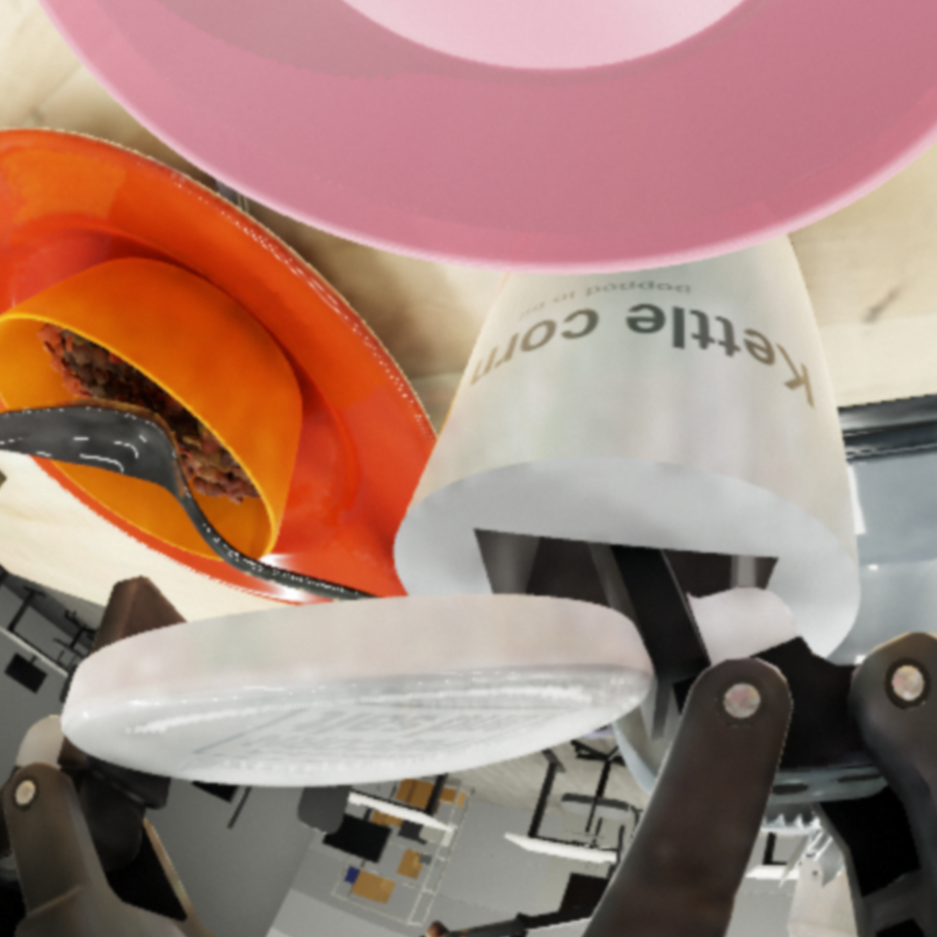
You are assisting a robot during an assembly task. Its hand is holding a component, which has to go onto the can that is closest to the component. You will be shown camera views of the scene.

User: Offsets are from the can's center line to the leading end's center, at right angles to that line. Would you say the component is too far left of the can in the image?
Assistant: Yes
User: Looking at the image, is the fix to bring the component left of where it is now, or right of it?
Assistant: The fix is to bring it right.
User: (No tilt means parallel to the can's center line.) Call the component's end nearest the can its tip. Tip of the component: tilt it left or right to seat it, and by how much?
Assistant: Right by 26°
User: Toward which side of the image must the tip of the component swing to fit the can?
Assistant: Right
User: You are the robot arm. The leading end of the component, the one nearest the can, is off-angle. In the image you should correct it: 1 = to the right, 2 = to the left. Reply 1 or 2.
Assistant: 1
